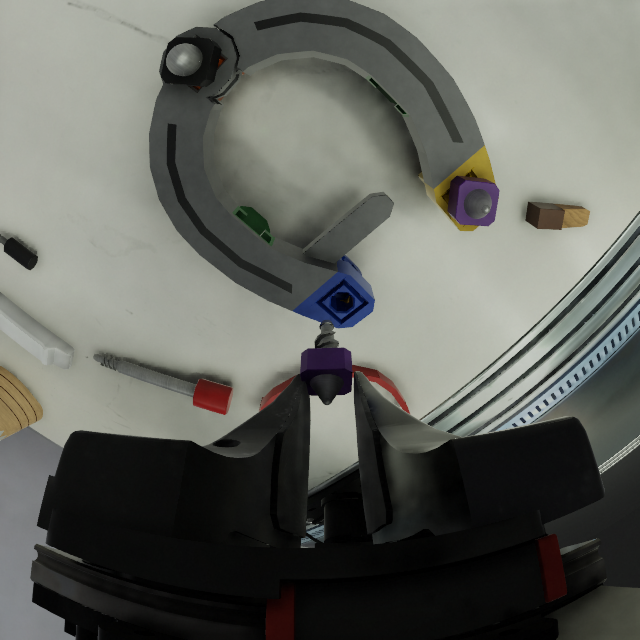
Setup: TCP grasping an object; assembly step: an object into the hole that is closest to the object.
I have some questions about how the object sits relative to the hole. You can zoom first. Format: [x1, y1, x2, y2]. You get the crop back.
[260, 270, 380, 390]
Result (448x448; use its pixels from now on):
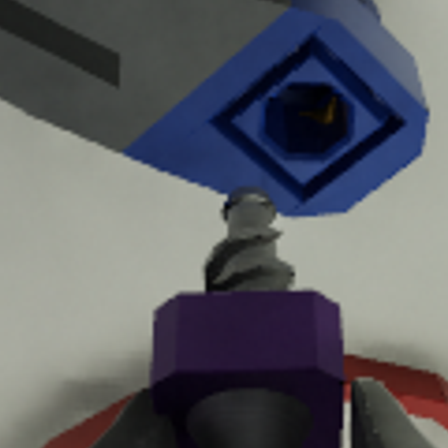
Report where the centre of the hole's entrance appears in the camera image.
[307, 122]
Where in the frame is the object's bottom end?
[248, 197]
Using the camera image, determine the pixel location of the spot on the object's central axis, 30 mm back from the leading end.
[249, 392]
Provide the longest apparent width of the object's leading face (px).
48 px
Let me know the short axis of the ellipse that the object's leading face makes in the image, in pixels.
32 px
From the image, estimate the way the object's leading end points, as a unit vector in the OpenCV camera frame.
[0.01, -0.73, 0.68]
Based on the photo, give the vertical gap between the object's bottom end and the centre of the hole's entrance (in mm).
18.2 mm
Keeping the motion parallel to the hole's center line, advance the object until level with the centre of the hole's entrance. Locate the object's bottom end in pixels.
[247, 122]
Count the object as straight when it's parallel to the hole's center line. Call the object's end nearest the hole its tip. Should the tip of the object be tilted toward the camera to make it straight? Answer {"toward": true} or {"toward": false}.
{"toward": false}
